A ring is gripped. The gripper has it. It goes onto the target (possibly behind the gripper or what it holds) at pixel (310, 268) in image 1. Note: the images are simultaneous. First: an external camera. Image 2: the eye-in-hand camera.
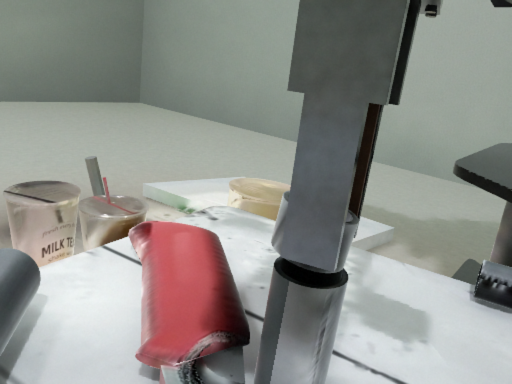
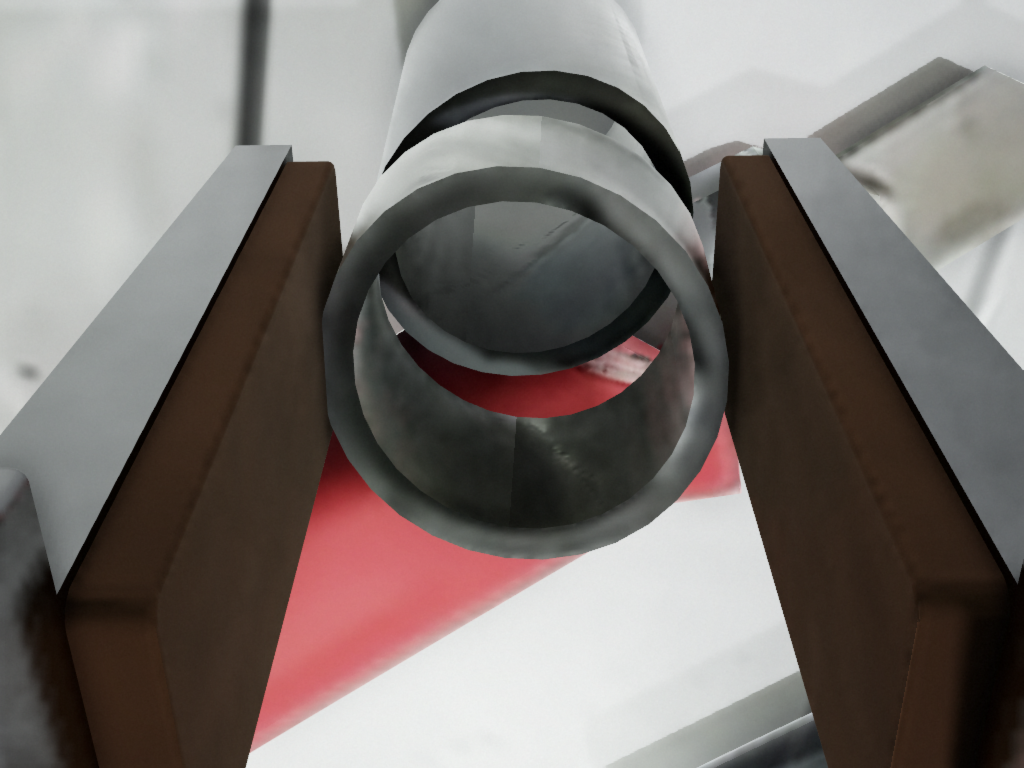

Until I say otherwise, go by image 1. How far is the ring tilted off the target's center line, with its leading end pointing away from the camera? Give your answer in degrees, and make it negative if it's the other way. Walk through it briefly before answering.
If it were straight, the ring would be seen about 67° from end-on
It's seen about 69° from end-on
Its tail end leans 69 - 67 = 2° further from the camera, so its leading end points nearer to the camera
Answer: -2

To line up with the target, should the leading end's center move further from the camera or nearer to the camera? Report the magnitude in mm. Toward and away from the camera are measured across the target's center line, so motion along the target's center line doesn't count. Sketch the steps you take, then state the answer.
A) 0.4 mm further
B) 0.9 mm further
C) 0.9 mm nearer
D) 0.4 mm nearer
Image 1: leading end at [307, 254], target at [310, 268]
Image 2: leading end at [527, 282], target at [531, 235]
Let g be the gap along the axis, d the offset away from image 1's camera, and s the offset to the right in image 1
s ≈ -1.8 mm
In image 1 it looks 4.6 mm out along the axis: 0.91 g + 0.42 d = 4.6
In image 2 it looks -0.8 mm across the axis (right is positive): -1.0 d - 0.07 s = -0.8
Solving: g = 4.6 mm, d = 0.9 mm
Answer: C

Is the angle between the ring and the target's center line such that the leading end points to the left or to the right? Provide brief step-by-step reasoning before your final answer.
Leading end at [307, 254]
10 mm back along its center line: [316, 226]
If it were straight, that would be at [312, 226]
The difference has a component of 4.4 px to the right
At about 3.09 px/mm, that's 4.4 / 3.09 = 1.4 mm
Its tail end leans asin(1.4 / 10) = 8° that way, so its leading end points to the left
Answer: Left

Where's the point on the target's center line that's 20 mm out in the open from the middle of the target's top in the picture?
[320, 212]

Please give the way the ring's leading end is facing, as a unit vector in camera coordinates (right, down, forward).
[-0.26, 0.93, 0.27]

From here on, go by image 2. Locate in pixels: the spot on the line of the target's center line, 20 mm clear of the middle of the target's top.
[549, 354]

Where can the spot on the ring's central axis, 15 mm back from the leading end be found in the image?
[526, 350]

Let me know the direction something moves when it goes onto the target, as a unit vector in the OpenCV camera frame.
[-0.04, -0.48, 0.87]

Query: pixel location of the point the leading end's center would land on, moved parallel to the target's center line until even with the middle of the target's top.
[524, 258]

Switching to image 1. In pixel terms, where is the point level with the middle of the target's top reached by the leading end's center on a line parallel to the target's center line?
[305, 266]
